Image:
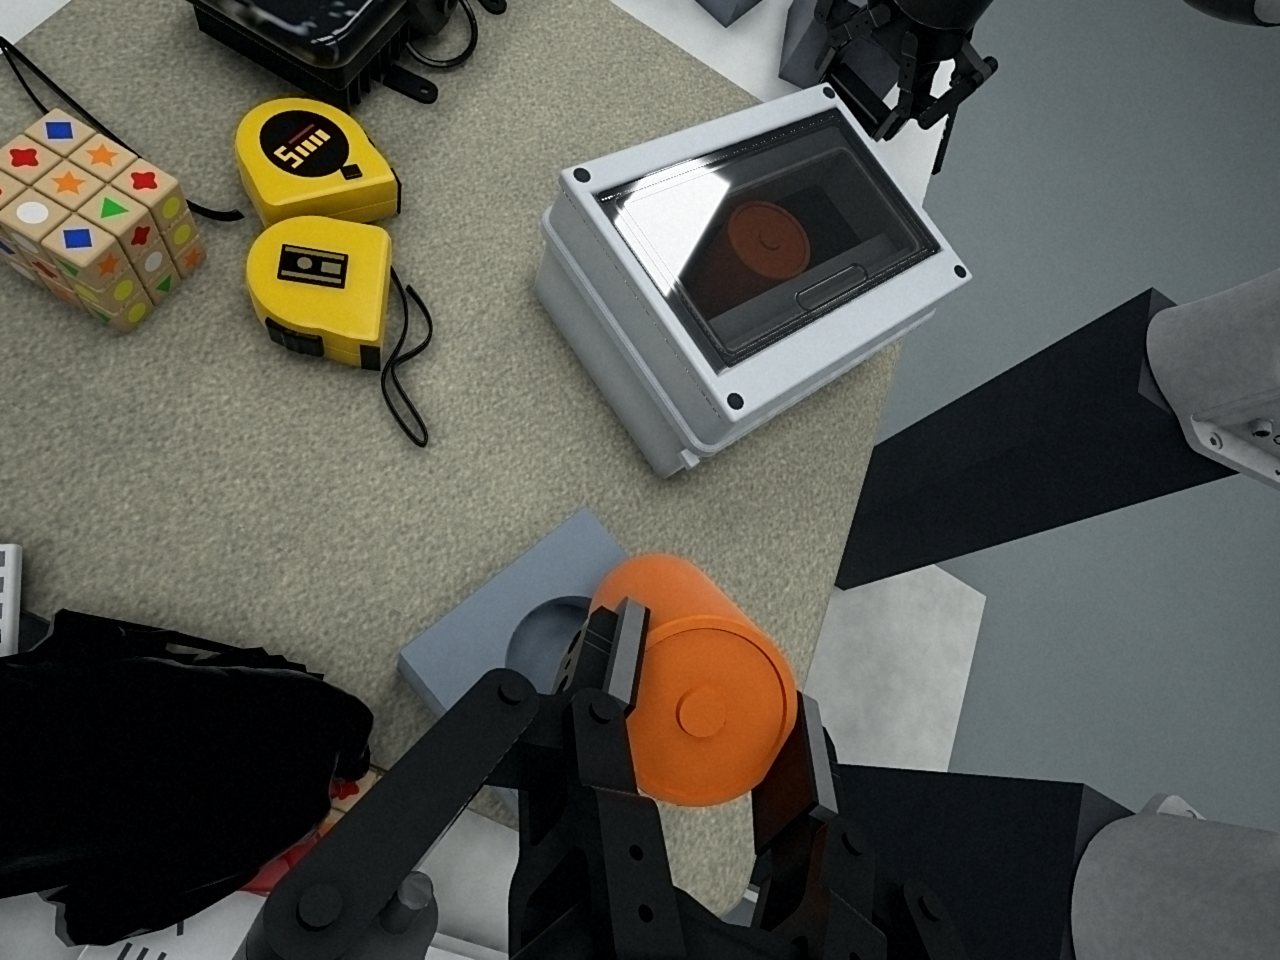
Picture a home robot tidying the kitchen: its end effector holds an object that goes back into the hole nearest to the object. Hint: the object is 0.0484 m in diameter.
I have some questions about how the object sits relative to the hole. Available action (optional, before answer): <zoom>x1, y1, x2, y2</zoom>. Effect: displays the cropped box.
<zoom>450, 350, 950, 850</zoom>
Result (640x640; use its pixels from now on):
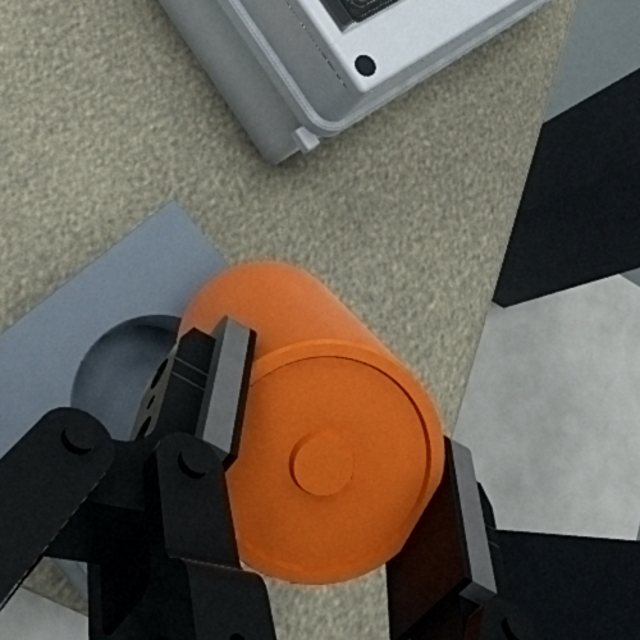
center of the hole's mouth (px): (159, 402)
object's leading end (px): (263, 346)
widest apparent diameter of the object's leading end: 174 px
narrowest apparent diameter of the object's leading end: 166 px
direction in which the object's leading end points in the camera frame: [-0.12, -0.08, 0.99]
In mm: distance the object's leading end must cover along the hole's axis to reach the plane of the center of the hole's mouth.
Hard to tell from nearly end-on: roughly 21 to 50 mm. A look from the side would help.
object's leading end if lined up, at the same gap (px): (188, 392)
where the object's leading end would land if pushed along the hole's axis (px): (227, 360)
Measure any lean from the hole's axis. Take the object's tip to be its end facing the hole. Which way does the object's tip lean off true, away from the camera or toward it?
Away
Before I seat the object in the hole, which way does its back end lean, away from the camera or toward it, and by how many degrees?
Toward the camera, by 19 degrees.
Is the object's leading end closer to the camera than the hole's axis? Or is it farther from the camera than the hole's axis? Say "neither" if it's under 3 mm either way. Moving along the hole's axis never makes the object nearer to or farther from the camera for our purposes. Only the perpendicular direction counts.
farther
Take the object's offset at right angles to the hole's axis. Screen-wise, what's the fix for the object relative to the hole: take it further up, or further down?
Take it further down on the screen.
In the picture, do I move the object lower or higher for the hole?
Move it lower in the picture.
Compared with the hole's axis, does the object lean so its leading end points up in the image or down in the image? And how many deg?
up, 18 degrees
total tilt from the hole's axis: 26 degrees
